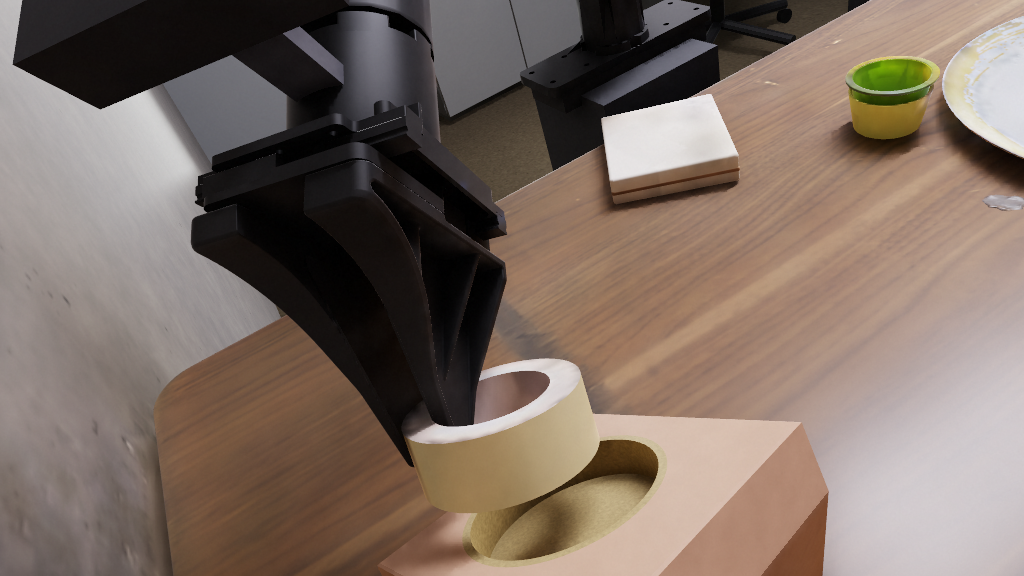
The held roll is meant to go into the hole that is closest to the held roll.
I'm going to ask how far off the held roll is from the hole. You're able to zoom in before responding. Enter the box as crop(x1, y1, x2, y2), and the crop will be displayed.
crop(320, 136, 760, 576)
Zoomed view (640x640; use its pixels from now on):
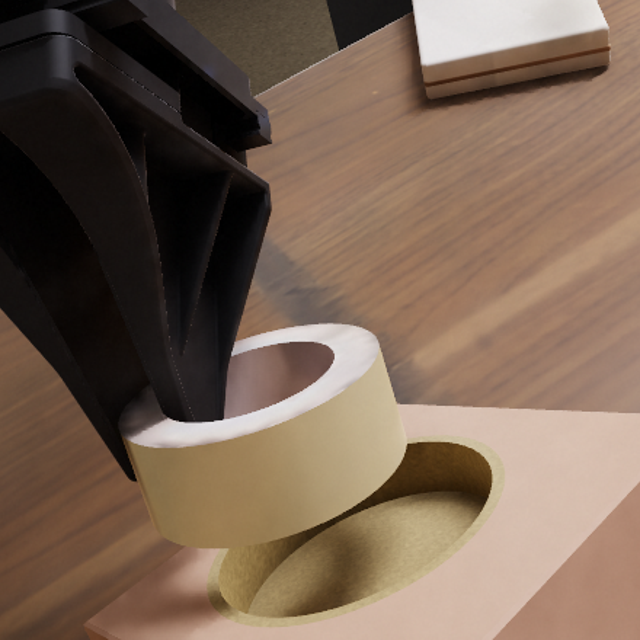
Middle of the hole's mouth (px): (352, 519)
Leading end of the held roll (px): (277, 470)
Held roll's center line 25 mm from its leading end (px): (249, 383)
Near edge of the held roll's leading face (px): (300, 531)
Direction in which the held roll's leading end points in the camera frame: [0.29, 0.94, 0.19]
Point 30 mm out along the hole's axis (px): (304, 414)

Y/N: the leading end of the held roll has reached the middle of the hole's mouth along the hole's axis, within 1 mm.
No
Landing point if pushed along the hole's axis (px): (300, 518)

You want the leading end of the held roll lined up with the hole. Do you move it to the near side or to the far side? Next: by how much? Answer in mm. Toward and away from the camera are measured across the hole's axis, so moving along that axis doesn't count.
Near side, 15 mm

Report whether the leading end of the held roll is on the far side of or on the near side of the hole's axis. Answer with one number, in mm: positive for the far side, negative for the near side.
+15

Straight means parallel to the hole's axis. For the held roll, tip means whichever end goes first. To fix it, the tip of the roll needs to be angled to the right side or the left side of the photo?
It needs to be angled to the right side.

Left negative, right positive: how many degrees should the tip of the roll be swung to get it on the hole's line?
6.4°

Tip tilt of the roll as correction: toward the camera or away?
As correction, the tip should be tilted 4.0° toward the camera.

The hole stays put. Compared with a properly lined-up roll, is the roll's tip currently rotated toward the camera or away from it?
The tip is rotated 4.0° away from the camera.
